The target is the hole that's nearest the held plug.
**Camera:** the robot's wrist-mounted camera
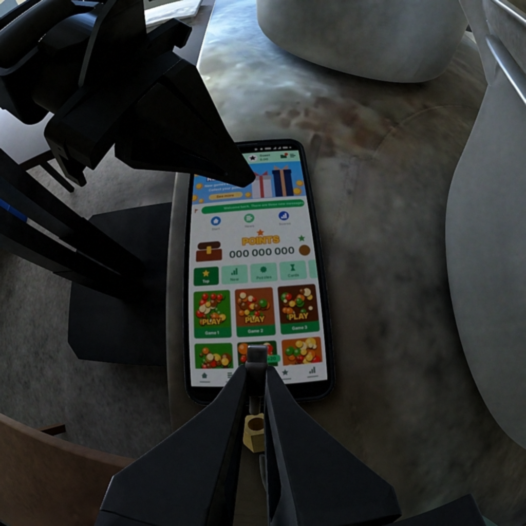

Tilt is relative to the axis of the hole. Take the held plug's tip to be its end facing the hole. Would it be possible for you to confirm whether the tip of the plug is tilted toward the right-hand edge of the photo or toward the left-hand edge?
It is tilted toward the left-hand edge.

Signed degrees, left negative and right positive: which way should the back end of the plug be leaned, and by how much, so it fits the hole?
-7°

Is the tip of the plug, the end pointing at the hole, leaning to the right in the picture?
No

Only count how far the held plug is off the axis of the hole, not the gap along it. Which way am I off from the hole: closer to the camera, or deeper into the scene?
Deeper into the scene.

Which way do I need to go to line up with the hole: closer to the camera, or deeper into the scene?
Closer to the camera.

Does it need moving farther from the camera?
No.
